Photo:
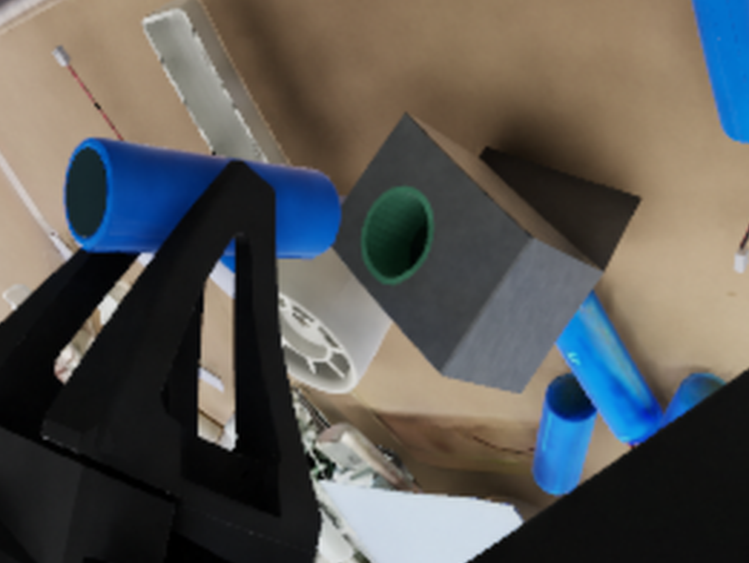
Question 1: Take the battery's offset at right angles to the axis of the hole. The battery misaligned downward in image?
Yes
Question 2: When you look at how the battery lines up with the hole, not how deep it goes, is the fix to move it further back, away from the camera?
No
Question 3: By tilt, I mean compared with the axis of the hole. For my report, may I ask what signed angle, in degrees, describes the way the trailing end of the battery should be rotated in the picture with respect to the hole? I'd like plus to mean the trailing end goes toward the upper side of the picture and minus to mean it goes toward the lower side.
+13°
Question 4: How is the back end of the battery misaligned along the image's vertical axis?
Tilted down
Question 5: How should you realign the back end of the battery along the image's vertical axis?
Tilt it up
